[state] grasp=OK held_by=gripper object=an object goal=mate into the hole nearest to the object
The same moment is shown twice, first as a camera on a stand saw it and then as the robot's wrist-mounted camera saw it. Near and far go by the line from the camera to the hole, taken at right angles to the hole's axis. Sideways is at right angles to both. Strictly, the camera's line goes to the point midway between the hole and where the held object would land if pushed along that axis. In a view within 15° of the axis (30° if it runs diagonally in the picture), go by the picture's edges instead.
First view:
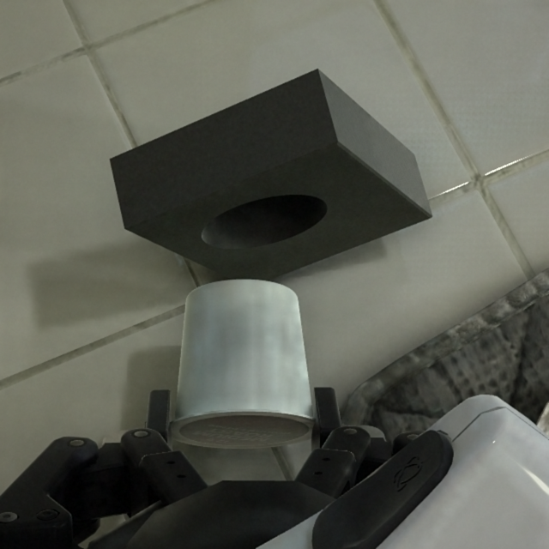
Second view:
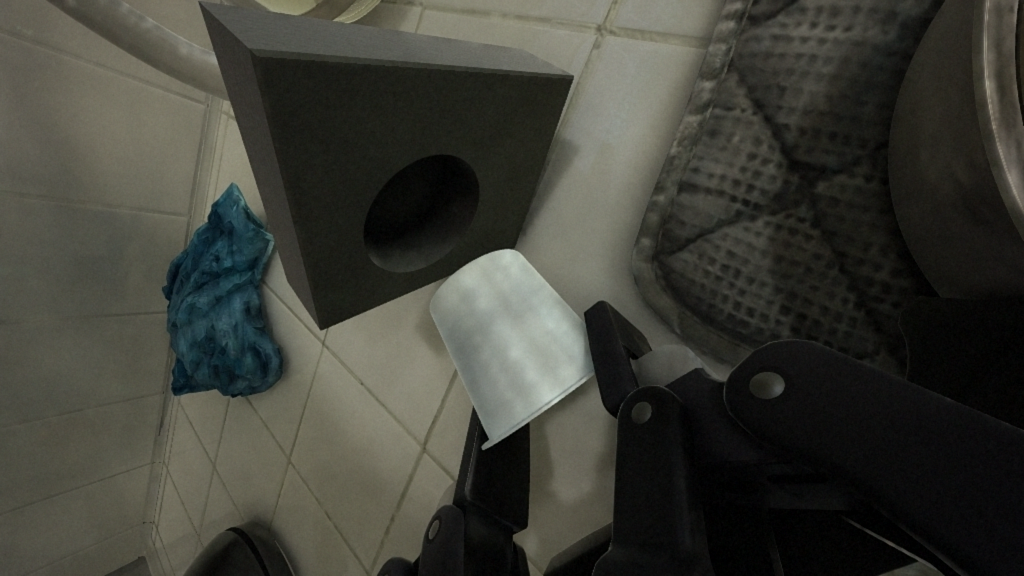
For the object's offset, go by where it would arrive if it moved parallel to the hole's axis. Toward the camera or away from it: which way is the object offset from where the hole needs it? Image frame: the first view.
Away
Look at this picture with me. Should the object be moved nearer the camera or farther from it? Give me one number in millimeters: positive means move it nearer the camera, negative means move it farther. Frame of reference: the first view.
+14.5 mm
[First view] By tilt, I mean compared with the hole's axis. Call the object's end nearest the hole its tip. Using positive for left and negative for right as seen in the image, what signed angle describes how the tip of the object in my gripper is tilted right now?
-12°
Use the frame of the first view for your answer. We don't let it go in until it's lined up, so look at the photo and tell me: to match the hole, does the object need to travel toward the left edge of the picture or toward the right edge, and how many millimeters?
Toward the right edge, 12.8 mm
